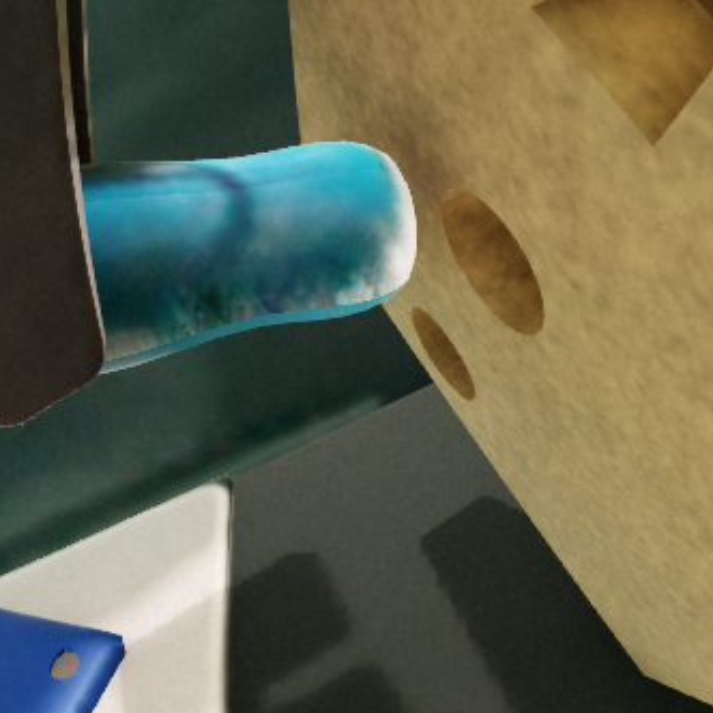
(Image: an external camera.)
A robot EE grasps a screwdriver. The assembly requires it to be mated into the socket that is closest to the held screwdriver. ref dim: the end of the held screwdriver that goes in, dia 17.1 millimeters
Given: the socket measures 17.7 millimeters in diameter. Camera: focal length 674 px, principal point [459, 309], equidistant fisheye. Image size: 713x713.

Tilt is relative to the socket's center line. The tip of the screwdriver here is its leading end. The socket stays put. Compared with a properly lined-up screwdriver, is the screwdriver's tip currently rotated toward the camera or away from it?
The tip is rotated 9° away from the camera.
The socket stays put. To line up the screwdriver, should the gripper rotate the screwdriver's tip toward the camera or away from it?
Rotate the tip 9° toward the camera.
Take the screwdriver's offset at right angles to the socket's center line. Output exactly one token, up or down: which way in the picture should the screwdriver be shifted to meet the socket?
down
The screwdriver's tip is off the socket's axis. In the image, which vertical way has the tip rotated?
Down
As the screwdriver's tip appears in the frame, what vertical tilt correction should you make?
Tip tilted up
